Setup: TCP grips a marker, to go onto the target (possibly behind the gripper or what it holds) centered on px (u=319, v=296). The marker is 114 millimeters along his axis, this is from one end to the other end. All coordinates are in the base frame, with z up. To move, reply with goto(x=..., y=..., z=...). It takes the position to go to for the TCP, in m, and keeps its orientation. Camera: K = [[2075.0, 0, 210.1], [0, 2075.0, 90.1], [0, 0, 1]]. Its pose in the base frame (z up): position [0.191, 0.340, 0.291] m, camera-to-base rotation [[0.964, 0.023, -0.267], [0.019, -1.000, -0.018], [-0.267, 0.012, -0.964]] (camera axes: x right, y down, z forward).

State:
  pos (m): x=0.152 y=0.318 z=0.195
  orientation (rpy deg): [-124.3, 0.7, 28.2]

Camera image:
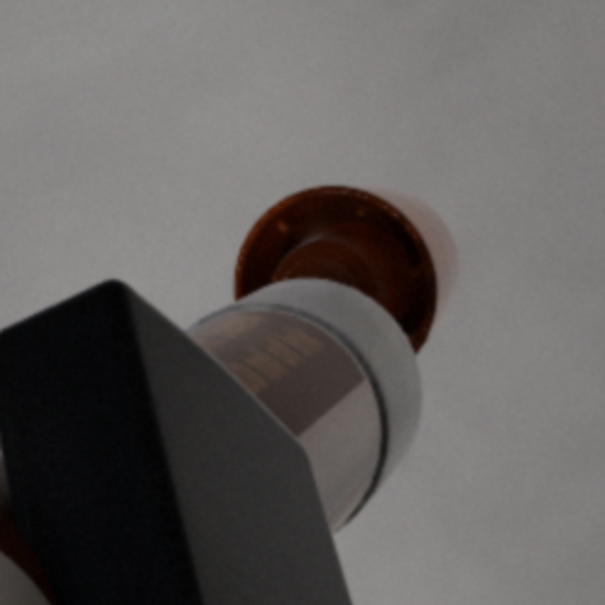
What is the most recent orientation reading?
[-124.3, 0.7, 28.2]
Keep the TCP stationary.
goto(x=0.152, y=0.318, z=0.195)
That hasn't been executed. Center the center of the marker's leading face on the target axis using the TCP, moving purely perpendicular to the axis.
goto(x=0.150, y=0.324, z=0.195)
